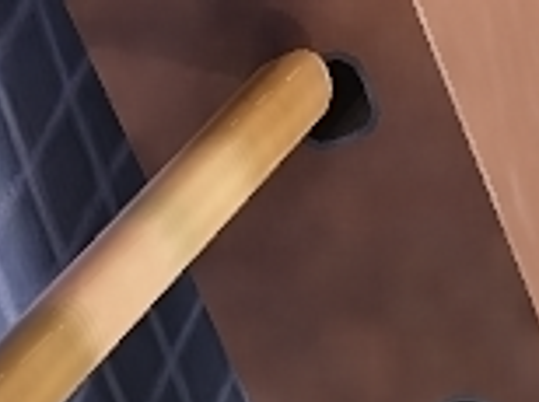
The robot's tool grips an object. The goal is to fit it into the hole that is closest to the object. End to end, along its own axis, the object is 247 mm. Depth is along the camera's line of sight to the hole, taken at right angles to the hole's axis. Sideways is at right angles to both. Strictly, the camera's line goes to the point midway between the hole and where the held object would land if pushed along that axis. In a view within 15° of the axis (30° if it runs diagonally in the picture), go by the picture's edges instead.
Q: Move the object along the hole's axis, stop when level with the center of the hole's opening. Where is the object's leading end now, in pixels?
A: x=321, y=57
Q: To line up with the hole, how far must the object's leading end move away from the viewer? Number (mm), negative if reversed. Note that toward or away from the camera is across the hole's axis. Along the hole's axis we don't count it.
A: 3.0
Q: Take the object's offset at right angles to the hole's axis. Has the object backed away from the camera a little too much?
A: No
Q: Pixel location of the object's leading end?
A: x=304, y=76
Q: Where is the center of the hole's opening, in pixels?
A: x=328, y=101
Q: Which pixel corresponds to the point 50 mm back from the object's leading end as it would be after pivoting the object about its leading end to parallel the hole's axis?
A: x=86, y=321
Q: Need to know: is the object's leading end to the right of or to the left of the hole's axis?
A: Left
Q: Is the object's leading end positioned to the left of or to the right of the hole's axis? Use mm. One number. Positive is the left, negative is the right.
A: 3.5
